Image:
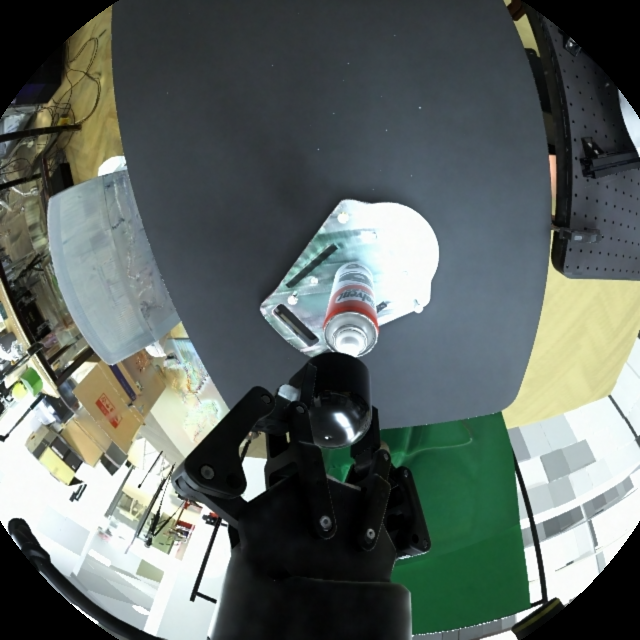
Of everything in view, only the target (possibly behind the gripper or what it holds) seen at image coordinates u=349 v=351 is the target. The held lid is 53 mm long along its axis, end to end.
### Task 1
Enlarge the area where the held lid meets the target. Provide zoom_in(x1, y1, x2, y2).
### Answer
zoom_in(270, 330, 400, 460)
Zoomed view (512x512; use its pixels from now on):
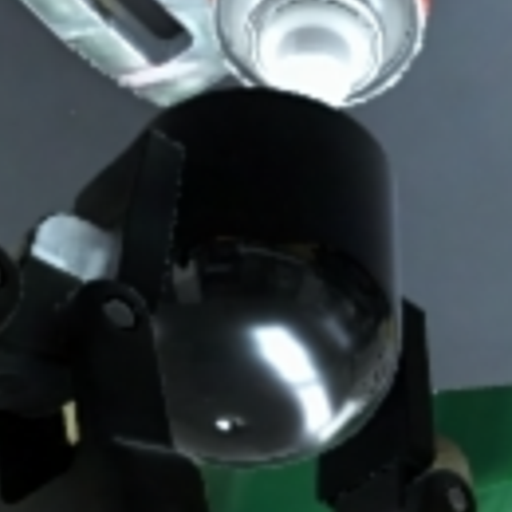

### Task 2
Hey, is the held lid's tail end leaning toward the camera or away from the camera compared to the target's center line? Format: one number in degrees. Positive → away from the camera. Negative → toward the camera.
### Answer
-2

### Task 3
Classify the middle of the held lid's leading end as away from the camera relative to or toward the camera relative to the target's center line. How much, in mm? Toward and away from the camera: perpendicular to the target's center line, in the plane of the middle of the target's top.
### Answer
2.2 mm away
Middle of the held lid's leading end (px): [258, 198]
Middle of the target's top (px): [311, 84]
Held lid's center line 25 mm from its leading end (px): [246, 294]
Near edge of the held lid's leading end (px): [268, 86]
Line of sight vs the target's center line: 37 degrees
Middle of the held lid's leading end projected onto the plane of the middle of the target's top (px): [272, 88]
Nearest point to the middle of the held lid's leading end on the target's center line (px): [302, 194]
